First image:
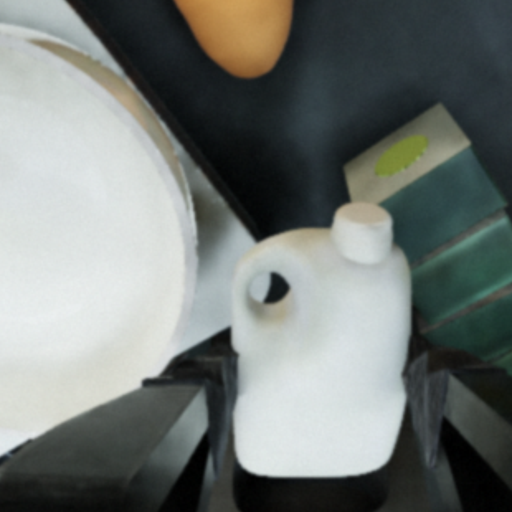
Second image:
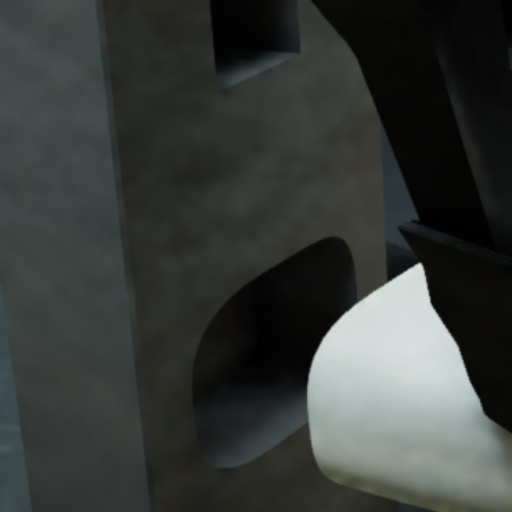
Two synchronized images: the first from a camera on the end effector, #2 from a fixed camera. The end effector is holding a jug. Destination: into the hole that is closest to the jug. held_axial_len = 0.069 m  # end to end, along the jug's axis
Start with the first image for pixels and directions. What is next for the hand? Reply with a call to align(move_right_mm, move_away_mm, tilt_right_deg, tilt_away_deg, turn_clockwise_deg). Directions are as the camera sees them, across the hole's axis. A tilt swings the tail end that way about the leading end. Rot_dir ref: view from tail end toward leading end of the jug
align(0.0, 1.8, -1, 2, 0)
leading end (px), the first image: (313, 439)
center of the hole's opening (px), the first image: (310, 479)
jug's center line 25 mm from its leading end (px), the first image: (319, 370)
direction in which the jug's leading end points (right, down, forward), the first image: [-0.03, 0.72, 0.69]
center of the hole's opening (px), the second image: (280, 353)
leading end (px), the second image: (384, 368)
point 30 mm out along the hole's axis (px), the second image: (451, 396)
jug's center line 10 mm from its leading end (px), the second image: (443, 381)
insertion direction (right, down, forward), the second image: [-0.71, -0.16, 0.69]
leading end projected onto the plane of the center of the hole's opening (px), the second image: (280, 343)
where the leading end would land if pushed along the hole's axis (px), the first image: (310, 483)
